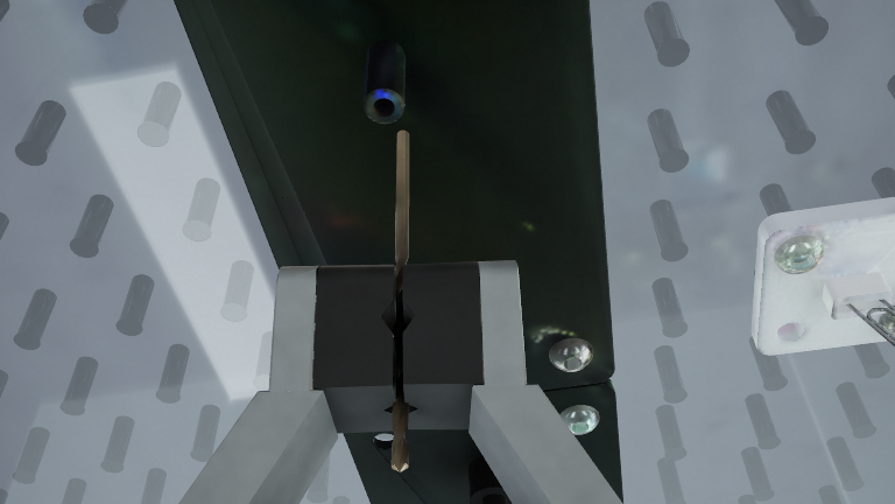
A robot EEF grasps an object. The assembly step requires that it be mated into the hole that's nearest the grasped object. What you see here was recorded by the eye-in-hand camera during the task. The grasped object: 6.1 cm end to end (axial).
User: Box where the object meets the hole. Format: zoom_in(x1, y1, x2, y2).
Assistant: zoom_in(220, 20, 460, 260)
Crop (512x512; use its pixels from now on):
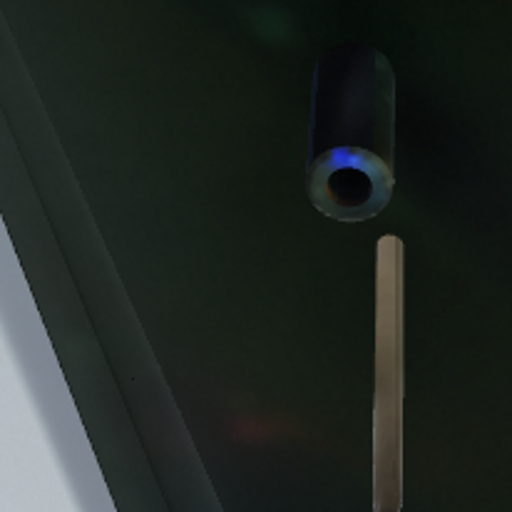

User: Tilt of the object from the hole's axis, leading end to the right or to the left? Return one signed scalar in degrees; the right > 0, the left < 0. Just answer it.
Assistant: 0

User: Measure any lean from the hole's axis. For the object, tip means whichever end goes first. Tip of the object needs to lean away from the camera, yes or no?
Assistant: Yes

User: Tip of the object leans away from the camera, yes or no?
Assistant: No

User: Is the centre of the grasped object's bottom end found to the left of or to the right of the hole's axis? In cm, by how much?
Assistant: Right, 0.32 cm
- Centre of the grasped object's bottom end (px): [390, 243]
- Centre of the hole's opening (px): [349, 187]
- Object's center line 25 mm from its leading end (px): [387, 481]
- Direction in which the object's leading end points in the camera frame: [-0.03, -0.72, 0.69]
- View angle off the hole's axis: 33°
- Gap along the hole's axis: 0.72 cm
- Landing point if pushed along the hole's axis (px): [390, 190]
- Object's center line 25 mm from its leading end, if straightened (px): [387, 460]
